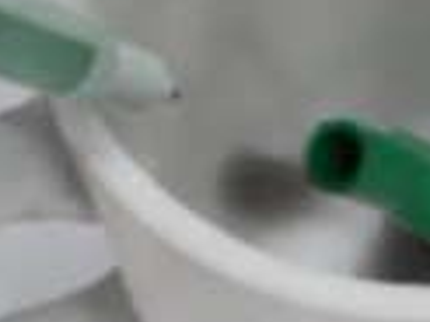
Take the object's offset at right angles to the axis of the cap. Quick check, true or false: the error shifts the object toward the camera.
False
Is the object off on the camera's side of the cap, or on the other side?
the other side
